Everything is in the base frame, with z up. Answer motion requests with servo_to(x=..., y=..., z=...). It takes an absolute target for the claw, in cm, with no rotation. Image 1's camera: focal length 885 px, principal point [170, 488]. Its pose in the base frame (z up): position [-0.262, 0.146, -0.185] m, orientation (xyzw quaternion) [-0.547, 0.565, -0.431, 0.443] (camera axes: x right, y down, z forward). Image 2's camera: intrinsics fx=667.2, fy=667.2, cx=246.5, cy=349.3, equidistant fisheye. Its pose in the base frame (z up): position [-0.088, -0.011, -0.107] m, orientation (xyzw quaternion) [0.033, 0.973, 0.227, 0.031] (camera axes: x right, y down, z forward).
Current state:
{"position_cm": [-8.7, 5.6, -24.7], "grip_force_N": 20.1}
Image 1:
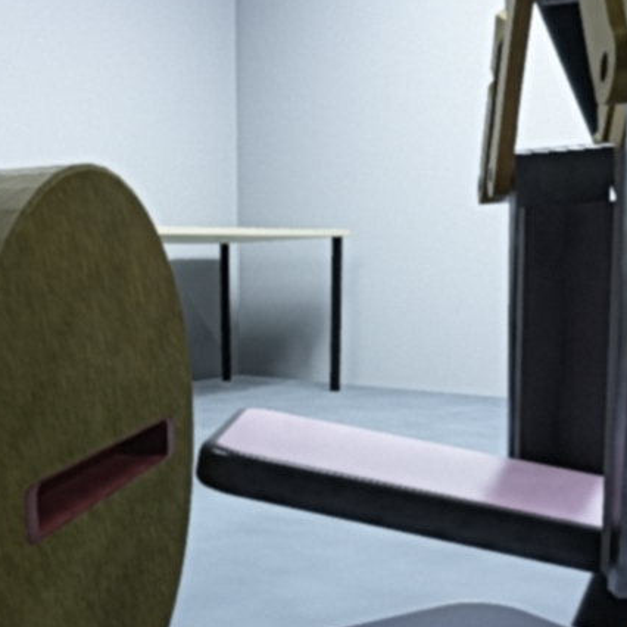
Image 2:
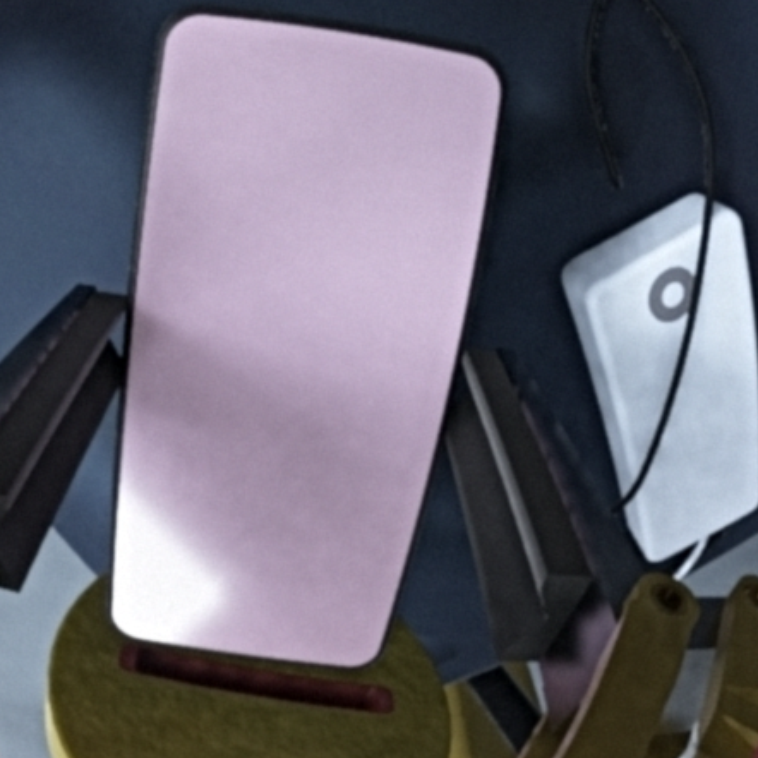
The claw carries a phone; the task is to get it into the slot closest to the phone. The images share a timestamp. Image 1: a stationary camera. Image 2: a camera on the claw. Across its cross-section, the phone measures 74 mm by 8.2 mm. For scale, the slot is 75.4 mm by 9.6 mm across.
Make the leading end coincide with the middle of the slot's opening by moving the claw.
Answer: servo_to(x=-9.0, y=7.9, z=-25.2)
